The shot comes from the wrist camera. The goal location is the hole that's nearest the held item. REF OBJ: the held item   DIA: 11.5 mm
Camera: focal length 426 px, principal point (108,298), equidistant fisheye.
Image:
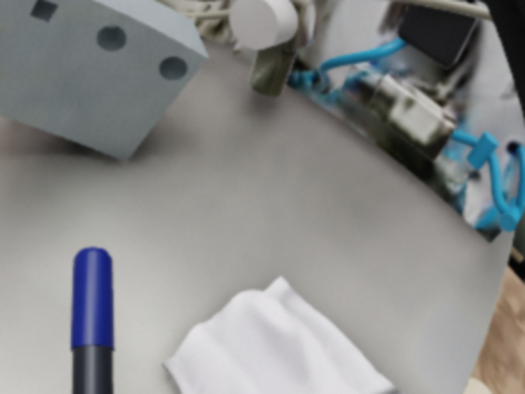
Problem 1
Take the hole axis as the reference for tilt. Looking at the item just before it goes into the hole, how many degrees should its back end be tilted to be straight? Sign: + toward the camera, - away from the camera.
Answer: +9°

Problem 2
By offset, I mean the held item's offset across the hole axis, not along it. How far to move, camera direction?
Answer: 3.3 mm toward the camera.

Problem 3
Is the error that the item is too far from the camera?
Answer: Yes

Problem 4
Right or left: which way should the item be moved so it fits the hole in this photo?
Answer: right

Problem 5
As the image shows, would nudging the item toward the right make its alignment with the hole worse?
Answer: No
